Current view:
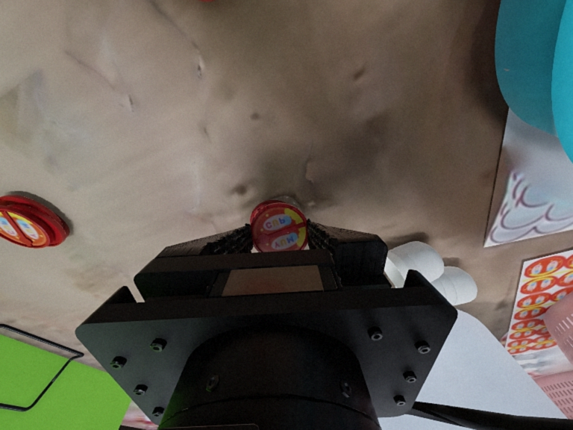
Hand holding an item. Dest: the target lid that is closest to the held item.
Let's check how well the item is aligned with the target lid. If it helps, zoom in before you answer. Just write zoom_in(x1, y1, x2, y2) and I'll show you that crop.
zoom_in(220, 150, 360, 290)
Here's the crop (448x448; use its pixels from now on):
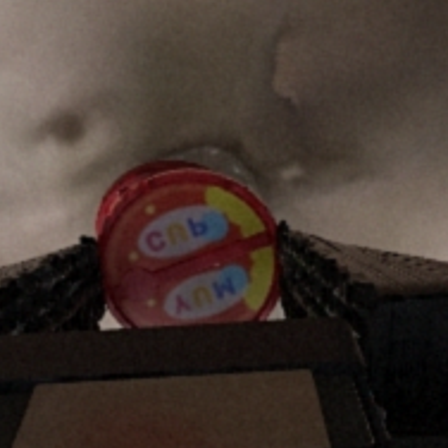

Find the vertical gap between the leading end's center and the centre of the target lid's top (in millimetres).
31.6

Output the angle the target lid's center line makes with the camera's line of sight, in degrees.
36

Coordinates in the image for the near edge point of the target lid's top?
(175,167)

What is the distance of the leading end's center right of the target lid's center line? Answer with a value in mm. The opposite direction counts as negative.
6.0

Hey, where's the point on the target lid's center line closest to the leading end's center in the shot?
(166,301)

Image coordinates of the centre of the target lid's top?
(172,234)

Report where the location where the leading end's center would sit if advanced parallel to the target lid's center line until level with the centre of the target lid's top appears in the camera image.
(193,197)

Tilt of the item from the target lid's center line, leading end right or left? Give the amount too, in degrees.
2 deg right

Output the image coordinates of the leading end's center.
(190,261)

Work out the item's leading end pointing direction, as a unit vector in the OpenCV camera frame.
[0.00, -0.22, 0.98]

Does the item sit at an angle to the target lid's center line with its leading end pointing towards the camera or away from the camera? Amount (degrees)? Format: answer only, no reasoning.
21 deg away

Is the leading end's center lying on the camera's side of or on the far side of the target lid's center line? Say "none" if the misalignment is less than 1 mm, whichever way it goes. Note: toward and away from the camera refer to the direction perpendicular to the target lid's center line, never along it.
Camera's side

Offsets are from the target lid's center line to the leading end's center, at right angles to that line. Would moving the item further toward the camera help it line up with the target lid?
No

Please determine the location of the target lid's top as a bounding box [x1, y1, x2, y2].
[95, 167, 248, 292]

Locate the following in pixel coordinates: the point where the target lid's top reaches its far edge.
(169,292)

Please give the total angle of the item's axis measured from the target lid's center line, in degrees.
21
